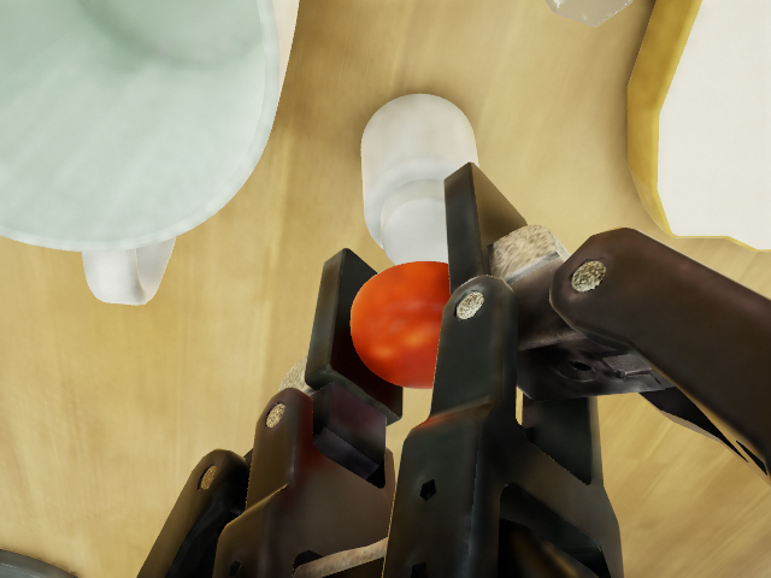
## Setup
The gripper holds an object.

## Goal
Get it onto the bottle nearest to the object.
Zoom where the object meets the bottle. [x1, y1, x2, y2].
[320, 160, 620, 460]
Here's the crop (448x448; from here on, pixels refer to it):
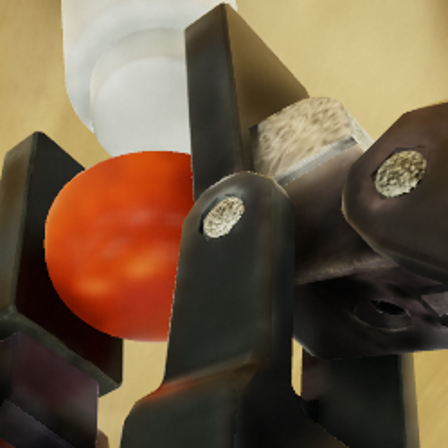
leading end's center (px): [155, 231]
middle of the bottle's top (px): [158, 118]
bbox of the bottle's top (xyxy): [90, 57, 227, 173]
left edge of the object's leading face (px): [47, 237]
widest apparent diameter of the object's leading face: 221 px
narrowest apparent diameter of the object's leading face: 153 px
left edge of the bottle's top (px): [90, 124]
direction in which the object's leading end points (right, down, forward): [0.03, -0.69, 0.73]
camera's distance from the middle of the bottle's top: 14.9 cm

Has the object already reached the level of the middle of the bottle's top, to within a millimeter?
no
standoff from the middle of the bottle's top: 29 mm
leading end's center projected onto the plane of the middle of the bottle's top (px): [146, 114]

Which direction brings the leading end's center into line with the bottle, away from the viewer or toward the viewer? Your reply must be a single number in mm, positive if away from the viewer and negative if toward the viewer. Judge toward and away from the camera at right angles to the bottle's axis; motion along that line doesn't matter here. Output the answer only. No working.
1

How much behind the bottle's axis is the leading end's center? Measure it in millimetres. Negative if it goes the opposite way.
-1

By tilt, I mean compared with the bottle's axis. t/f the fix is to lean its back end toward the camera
true

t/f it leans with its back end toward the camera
false
